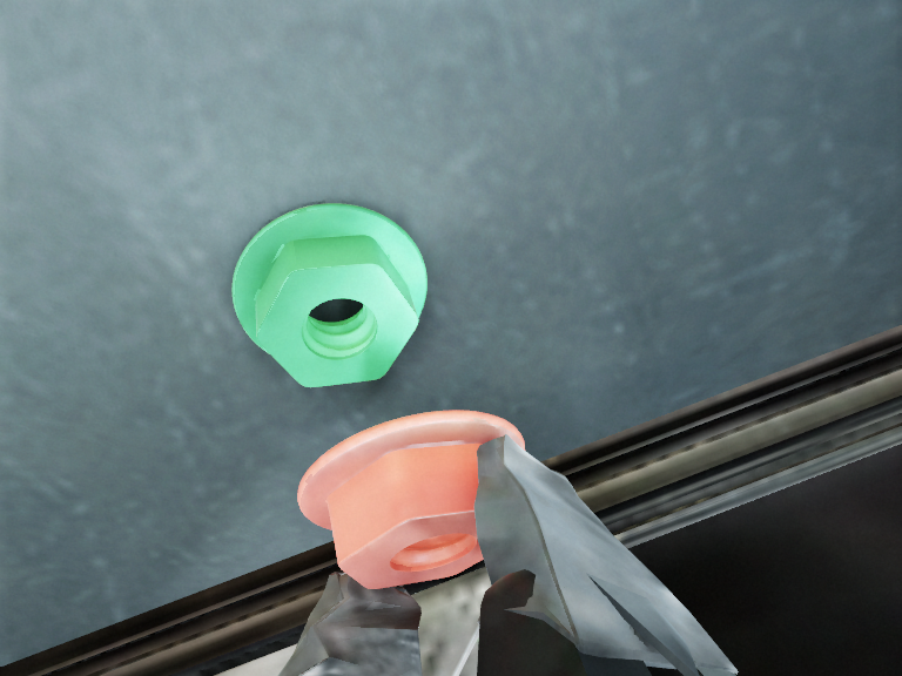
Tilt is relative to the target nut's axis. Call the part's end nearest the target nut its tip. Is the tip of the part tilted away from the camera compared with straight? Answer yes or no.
no
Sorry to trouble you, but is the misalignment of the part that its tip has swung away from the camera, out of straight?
No
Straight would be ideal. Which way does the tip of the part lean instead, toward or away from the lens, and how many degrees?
Toward the lens, 15.6°
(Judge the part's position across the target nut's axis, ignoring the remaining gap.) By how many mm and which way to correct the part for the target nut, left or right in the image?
6 mm left
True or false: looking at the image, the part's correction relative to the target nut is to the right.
False
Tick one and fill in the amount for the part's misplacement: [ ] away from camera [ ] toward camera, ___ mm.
Away from camera, 12 mm
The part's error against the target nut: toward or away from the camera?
Away
